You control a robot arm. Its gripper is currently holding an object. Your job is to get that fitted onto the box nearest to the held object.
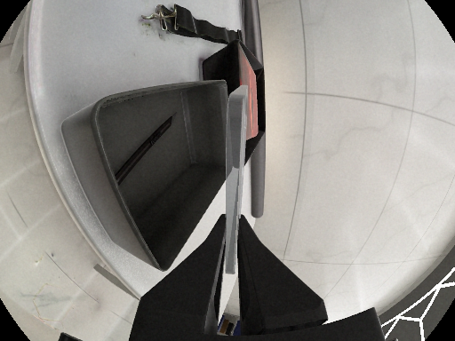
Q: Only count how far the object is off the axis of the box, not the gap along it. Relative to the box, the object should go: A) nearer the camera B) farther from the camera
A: A
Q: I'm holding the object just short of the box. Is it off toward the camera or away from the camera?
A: It's off away from the camera.
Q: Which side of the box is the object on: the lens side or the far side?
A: the far side
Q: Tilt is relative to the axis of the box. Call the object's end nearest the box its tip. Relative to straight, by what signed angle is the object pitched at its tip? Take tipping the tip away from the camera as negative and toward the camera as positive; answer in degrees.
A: +13.2°
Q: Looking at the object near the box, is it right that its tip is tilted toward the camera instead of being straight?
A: Yes
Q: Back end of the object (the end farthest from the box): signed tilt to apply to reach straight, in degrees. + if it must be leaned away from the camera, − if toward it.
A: -13.2°
